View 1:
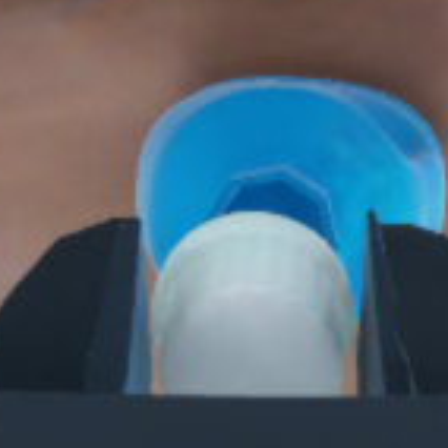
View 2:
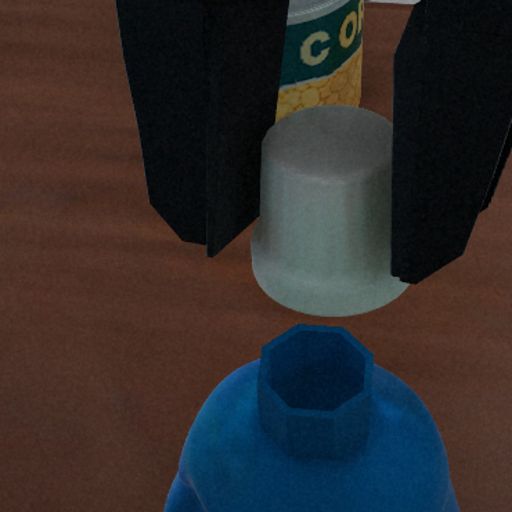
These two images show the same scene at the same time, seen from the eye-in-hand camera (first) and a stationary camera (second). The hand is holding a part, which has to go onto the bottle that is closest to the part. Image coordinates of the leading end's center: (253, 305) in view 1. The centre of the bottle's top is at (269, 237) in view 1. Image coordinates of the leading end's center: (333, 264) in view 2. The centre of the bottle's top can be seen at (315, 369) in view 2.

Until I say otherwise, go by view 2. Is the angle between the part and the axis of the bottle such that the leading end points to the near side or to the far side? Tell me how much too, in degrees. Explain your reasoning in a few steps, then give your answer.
If it were straight, the part would be seen about 42° from end-on
It's seen about 50° from end-on
Its tail end leans 50 - 42 = 8° to the far side, so its leading end points to the near side
Answer: 8° to the near side

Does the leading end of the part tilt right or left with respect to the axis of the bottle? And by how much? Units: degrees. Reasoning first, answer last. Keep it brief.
Leading end at (333, 264)
20 mm back along its center line: (332, 160)
If it were straight, that would be at (335, 172)
The difference has a component of 3.3 px left
At about 6.89 px/mm, that's 3.3 / 6.89 = 0.5 mm
Its tail end leans asin(0.5 / 20) = 1° that way, so its leading end points right
Answer: 1° right

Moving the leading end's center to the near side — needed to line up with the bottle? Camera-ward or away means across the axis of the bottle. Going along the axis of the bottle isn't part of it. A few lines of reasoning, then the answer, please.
Leading end at (333, 264), bottle at (315, 369)
Gap along the axis ≈ 20.1 mm
Pushed straight on, it lands at (332, 343)
Its miss has a component of 26.3 px to the far side
Scale that way ≈ 4.68 px/mm
Offset = 26.3 / 4.68 = 5.6 mm
Answer: yes
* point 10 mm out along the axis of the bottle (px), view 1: (265, 247)
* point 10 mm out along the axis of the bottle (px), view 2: (316, 332)
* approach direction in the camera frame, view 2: [0.06, 0.68, 0.73]
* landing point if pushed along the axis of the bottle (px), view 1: (262, 278)

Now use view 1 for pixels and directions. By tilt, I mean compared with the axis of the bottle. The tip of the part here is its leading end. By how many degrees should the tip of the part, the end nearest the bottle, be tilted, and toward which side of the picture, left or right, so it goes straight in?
3° to the right

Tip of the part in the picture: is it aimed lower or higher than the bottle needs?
higher

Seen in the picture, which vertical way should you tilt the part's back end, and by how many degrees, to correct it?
Up, 7°

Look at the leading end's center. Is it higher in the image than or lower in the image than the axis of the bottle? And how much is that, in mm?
6.2 mm lower

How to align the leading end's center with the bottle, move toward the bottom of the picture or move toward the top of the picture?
up

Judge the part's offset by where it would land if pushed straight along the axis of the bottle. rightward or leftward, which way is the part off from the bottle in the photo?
leftward

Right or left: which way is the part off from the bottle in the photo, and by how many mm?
Left, 1.1 mm
